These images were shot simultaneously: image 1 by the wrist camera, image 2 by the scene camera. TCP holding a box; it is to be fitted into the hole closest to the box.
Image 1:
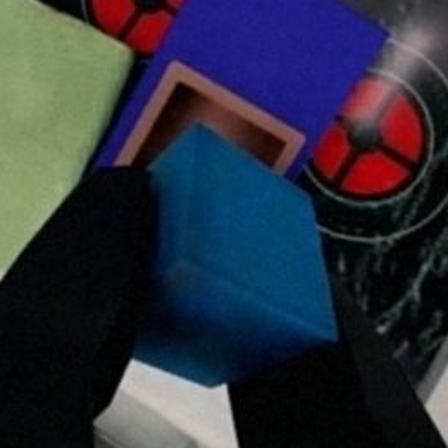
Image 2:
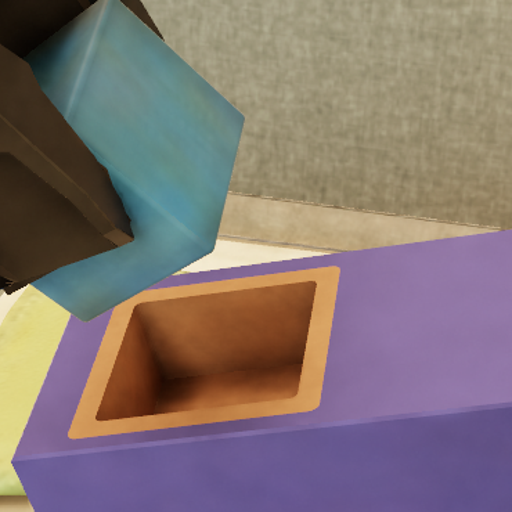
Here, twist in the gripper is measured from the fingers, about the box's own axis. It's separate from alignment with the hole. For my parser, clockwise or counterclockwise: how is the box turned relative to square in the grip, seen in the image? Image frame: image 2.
clockwise

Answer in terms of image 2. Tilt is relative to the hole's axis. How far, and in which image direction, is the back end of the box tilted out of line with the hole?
29.9° to the left

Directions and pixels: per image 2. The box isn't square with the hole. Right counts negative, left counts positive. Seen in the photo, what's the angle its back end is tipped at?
29.9°

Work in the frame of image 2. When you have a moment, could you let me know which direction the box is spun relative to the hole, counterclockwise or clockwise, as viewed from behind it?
Clockwise

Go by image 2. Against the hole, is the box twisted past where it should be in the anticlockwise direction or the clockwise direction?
clockwise
